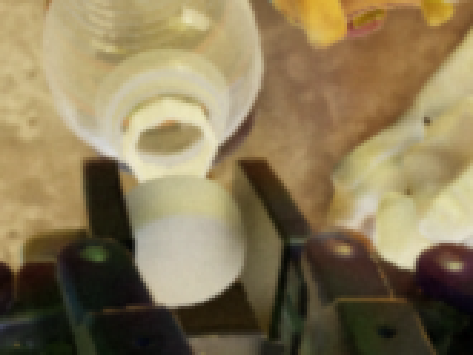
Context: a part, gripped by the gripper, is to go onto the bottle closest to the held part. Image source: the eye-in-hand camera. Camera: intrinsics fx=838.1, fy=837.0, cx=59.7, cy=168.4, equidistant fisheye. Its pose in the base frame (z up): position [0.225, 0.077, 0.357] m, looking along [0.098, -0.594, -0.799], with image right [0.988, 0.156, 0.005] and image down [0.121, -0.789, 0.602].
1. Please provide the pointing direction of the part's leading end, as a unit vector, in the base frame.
[-0.01, -0.03, -1.00]
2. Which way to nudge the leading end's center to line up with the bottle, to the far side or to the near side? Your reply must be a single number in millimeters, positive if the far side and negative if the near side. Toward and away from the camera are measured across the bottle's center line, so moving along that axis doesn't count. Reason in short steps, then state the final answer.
Leading end at [173, 227], bottle at [171, 153]
Gap along the axis ≈ 33.1 mm
Pushed straight on, it lands at [158, 137]
Its miss has a component of 18.6 px to the near side
Scale that way ≈ 3.34 px/mm
Offset = 18.6 / 3.34 = 5.6 mm
=> +5.6
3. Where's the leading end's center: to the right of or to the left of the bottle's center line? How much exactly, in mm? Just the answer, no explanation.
2.5 mm left
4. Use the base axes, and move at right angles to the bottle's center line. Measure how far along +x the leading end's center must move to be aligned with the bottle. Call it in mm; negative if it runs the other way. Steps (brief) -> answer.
Move right ≈ 2.5 mm, along [0.93, 0.37, 0.00]
Move to the far side ≈ 5.6 mm, along [0.37, -0.93, 0.00]
x: 2.5 × 0.93 + 5.6 × 0.37 = 4.4 mm
=> +4.4
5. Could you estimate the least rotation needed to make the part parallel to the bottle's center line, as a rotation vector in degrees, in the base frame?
[2, -1, 0]
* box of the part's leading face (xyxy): [106, 173, 239, 277]
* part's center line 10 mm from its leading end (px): [179, 259]
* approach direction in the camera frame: [-0.01, -0.60, 0.80]
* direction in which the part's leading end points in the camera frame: [-0.02, -0.58, 0.82]
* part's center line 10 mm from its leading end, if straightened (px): [178, 260]
